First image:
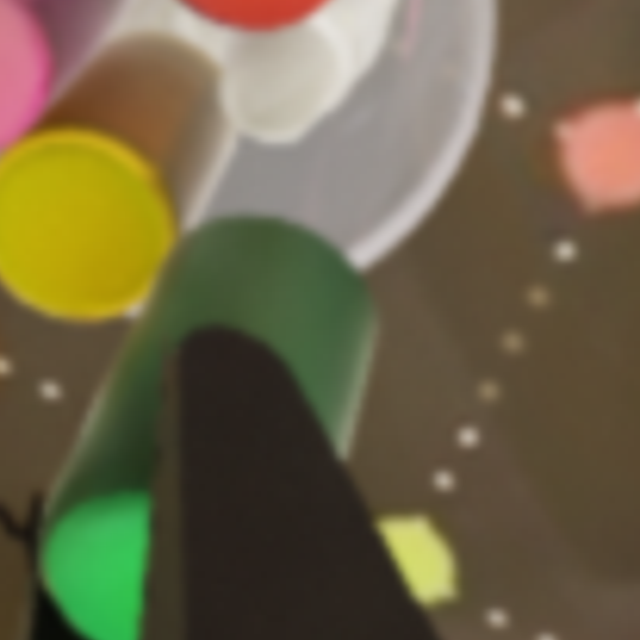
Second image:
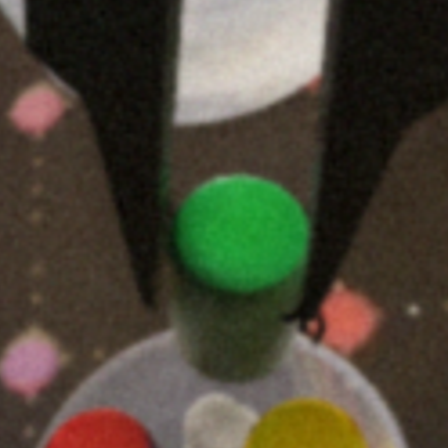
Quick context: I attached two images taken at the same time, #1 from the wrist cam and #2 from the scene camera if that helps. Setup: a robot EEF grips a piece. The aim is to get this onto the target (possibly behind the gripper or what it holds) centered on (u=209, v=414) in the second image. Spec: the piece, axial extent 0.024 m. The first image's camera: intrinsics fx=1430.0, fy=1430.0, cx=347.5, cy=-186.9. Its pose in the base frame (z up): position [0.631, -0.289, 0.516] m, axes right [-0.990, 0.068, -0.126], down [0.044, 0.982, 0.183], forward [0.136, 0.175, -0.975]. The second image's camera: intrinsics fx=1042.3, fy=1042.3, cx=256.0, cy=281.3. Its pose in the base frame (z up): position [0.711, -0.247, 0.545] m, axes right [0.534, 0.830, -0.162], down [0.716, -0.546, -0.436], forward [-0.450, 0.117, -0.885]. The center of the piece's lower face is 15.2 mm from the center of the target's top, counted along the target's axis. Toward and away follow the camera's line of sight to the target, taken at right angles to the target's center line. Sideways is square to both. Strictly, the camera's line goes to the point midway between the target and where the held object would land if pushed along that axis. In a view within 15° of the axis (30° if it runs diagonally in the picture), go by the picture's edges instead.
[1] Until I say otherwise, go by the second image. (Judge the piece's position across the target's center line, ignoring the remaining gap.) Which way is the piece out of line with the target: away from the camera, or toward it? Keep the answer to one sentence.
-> It is out of line away from the camera.
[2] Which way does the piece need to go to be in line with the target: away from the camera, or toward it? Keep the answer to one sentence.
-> It needs to go toward the camera.
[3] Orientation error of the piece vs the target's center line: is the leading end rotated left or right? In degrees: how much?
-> 11.6 degrees left
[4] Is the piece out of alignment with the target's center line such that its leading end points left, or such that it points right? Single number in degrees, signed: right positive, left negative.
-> -11.6
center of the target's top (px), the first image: (263, 109)
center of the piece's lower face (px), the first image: (265, 308)
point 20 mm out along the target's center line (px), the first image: (210, 223)
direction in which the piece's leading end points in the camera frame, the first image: [0.19, -0.37, 0.91]
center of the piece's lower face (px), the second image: (234, 325)
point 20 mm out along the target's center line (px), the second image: (176, 363)
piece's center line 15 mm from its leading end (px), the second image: (238, 270)
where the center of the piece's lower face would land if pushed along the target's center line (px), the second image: (253, 367)
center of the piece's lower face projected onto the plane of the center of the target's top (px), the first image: (298, 212)
